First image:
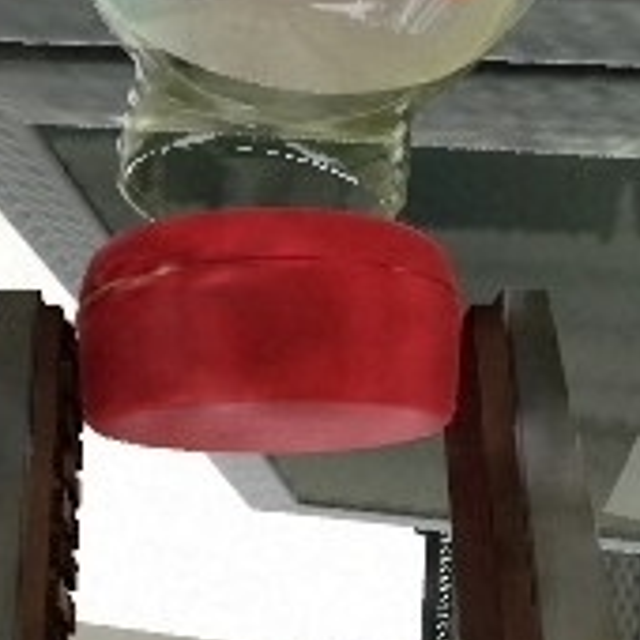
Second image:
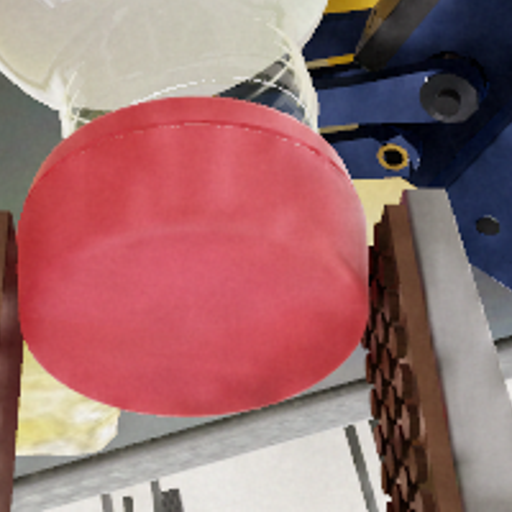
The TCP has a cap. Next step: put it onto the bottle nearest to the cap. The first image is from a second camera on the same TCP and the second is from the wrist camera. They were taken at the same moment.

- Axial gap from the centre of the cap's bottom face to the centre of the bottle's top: 6 mm
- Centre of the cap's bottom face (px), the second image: (190, 199)
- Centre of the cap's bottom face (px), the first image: (268, 258)
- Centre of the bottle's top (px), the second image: (199, 157)
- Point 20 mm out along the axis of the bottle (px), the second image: (235, 305)
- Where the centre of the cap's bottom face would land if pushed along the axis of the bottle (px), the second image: (182, 161)

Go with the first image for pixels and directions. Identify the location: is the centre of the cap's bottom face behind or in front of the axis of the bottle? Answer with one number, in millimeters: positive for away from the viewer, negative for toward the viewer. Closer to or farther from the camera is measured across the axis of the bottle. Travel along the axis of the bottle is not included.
0
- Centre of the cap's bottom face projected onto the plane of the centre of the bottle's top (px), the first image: (275, 209)
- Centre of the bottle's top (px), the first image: (255, 207)

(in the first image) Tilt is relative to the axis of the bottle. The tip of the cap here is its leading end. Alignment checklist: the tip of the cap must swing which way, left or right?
right
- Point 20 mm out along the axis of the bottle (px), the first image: (225, 389)

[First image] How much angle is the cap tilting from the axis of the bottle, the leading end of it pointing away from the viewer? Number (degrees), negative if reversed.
-5

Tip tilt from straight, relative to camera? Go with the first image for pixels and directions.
5° toward the camera.
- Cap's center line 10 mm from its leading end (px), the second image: (193, 271)
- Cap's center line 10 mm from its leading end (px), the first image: (269, 352)
